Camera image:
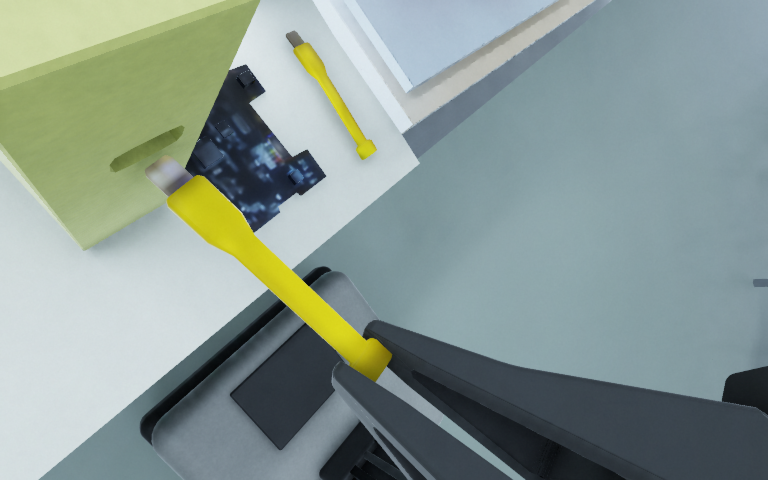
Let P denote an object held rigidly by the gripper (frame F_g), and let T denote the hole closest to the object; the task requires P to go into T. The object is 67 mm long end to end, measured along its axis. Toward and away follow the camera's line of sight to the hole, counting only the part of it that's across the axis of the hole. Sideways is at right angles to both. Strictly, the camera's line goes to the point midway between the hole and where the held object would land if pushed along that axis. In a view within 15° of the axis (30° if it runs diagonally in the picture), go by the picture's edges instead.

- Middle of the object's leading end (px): [155, 163]
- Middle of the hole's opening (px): [148, 148]
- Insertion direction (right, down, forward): [-0.55, -0.80, -0.23]
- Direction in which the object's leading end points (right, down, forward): [-0.68, -0.70, -0.21]
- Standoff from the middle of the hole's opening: 2.1 mm
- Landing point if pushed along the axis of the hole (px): [148, 154]
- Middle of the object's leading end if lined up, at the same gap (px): [155, 158]
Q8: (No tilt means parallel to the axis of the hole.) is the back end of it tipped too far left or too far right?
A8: right
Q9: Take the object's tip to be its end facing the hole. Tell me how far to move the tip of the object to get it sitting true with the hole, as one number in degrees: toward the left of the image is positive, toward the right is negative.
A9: -8°
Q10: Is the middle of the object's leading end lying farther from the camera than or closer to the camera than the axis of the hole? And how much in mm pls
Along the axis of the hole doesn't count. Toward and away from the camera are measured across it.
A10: 3.4 mm farther
